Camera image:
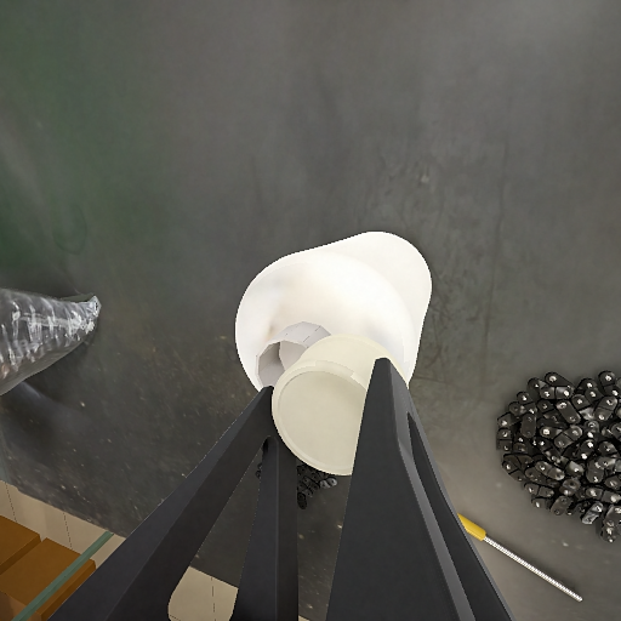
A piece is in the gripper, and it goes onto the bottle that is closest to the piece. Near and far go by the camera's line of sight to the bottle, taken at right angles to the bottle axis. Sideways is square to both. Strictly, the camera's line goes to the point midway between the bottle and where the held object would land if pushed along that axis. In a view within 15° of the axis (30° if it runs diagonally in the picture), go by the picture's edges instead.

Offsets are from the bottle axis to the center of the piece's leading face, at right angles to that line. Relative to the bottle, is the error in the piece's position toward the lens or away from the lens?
Toward the lens

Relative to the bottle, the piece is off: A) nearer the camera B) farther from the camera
A

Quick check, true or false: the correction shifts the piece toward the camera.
False

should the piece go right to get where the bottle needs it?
no

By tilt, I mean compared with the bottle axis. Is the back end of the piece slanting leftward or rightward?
It slants leftward.

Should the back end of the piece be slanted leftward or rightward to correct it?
It should be slanted rightward.

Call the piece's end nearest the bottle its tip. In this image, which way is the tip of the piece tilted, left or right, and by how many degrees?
Right, 4 degrees
